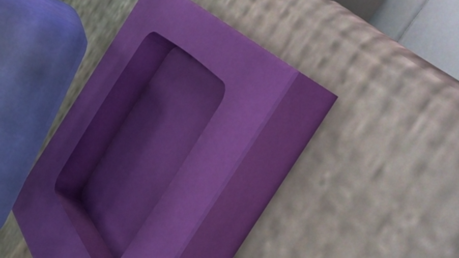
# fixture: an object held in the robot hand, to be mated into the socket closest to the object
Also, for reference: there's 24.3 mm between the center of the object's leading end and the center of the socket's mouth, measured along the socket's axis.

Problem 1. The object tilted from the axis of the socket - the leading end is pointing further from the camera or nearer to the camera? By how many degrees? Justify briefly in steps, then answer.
Leading end at (43, 112)
10 mm back along its center line: (16, 101)
If it were straight, that would be at (18, 100)
The difference has a component of 2.6 px further from the camera
At about 1.01 px/mm, that's 2.6 / 1.01 = 2.6 mm
Its tail end leans asin(2.6 / 10) = 15° that way, so its leading end points nearer to the camera
Final answer: Nearer, 15°
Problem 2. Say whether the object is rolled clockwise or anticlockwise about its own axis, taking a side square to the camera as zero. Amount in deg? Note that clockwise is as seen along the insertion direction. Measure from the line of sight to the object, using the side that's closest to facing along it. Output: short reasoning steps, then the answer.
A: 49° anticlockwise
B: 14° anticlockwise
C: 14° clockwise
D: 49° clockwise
Across its leading end, its midline runs from (3, 199) to (85, 23)
Square to the camera, that would run from (3, 205) to (83, 22)
So it's rolled about 14° clockwise
Final answer: C
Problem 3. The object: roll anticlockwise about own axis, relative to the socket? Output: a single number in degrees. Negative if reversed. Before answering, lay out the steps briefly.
Across its leading end, its midline runs from (3, 199) to (85, 23)
Matched to the socket, that would run from (3, 199) to (85, 23)
So it's rolled about 0°
Final answer: 0
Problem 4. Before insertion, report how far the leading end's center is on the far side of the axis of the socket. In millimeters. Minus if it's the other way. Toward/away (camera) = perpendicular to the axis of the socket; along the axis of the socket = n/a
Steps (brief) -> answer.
Leading end at (43, 112), socket at (131, 141)
Gap along the axis ≈ 24.3 mm
Pushed straight in, it lands at (101, 140)
Its miss has a component of 27.1 px further from the camera
Scale that way ≈ 1.27 px/mm
Offset = 27.1 / 1.27 = 21.3 mm
Final answer: 21.3
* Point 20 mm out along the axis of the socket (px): (82, 117)
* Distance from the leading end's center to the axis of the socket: 21.7 mm
